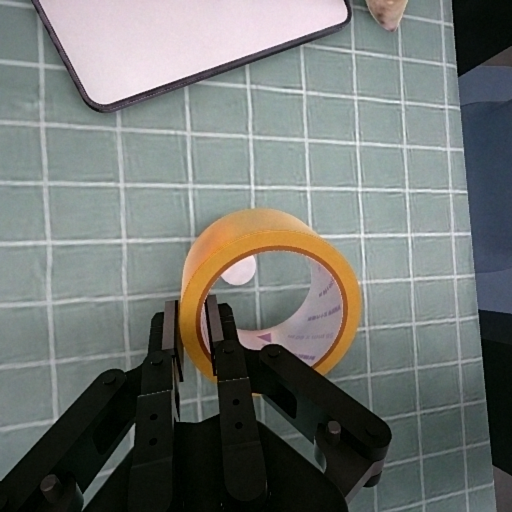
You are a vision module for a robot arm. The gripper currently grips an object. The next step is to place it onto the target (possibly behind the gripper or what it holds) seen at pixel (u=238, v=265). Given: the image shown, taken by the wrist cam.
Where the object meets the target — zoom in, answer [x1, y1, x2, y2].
[140, 180, 370, 410]
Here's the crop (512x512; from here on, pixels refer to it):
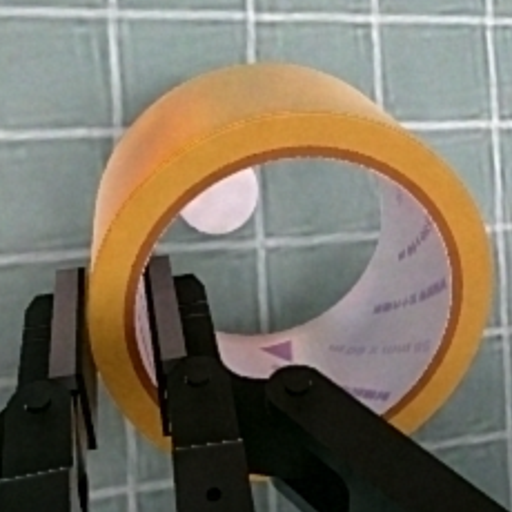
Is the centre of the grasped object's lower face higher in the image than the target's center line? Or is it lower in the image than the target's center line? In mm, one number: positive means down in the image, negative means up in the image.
9.3
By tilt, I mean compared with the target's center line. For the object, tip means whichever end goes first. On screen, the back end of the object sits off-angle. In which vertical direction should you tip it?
Up
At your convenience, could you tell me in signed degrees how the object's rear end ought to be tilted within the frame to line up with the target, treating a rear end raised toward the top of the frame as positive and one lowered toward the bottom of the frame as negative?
+20°
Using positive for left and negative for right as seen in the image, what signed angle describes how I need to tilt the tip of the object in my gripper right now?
7°
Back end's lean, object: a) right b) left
b
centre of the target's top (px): [218, 190]
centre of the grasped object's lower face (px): [260, 222]
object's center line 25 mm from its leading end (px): [275, 258]
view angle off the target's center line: 14 degrees
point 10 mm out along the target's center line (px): [226, 190]
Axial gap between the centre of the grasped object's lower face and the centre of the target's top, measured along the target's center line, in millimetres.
Hard to tell when looking along the axis: about 28 to 56 mm. A look from the side would settle it.
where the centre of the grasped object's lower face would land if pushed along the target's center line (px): [230, 218]
